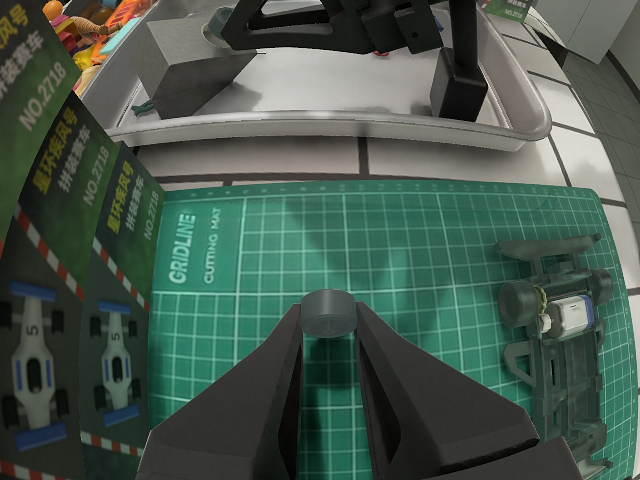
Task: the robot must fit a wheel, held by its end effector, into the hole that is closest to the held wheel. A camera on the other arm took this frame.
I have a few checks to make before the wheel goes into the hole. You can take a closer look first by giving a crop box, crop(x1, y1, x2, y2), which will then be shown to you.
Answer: crop(170, 0, 270, 100)
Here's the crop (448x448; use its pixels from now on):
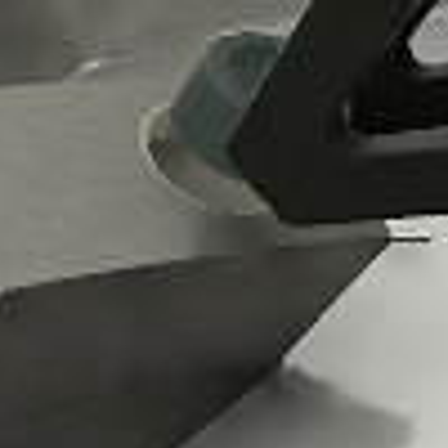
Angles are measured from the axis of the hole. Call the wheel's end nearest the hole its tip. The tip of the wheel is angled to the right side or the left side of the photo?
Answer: It is angled to the right side.
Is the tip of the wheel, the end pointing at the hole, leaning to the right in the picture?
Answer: Yes
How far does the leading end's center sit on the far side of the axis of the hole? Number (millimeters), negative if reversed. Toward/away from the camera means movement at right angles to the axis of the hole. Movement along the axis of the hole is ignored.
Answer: -6.7
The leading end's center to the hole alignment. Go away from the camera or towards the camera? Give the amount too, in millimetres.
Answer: Away, 6.7 mm
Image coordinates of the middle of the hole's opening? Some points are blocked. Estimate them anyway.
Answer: [217, 157]
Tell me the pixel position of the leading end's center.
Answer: [241, 137]
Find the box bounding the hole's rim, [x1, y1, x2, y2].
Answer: [147, 104, 285, 213]
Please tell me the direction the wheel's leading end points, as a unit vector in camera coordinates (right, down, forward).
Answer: [-0.64, 0.26, 0.72]
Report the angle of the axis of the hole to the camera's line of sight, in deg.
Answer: 55°
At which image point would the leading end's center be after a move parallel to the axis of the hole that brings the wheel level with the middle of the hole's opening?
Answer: [205, 183]
